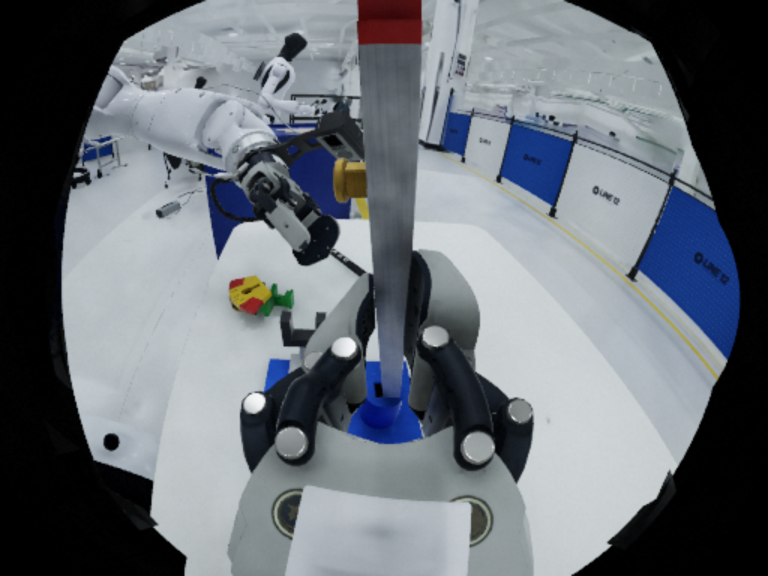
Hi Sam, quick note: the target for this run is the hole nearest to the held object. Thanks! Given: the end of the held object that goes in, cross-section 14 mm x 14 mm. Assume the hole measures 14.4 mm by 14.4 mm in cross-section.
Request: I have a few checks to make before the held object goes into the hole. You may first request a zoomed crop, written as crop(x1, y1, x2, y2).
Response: crop(310, 310, 460, 460)
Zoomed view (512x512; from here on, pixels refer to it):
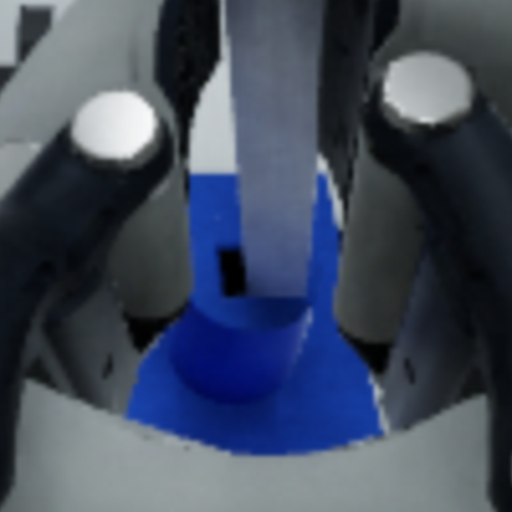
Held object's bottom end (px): (277, 270)
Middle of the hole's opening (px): (250, 269)
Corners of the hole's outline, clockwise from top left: (216, 245), (276, 244), (284, 294), (223, 296)
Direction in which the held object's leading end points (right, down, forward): [0.02, 0.62, 0.78]
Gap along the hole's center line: 4.4 mm
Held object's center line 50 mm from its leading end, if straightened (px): (312, 136)
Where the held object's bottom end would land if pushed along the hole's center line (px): (274, 280)
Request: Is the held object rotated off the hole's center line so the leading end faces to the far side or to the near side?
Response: Far side
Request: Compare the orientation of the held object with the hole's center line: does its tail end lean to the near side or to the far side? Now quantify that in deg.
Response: Near side, 17.1 degrees
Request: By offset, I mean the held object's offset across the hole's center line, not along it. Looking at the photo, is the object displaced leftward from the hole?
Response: No
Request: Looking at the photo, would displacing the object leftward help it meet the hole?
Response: Yes
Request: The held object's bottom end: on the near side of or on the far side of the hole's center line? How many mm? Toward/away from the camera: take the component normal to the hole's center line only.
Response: Near side, 1.3 mm
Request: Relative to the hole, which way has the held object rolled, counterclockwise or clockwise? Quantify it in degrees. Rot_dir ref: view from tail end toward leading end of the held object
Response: Clockwise, 8.3 degrees
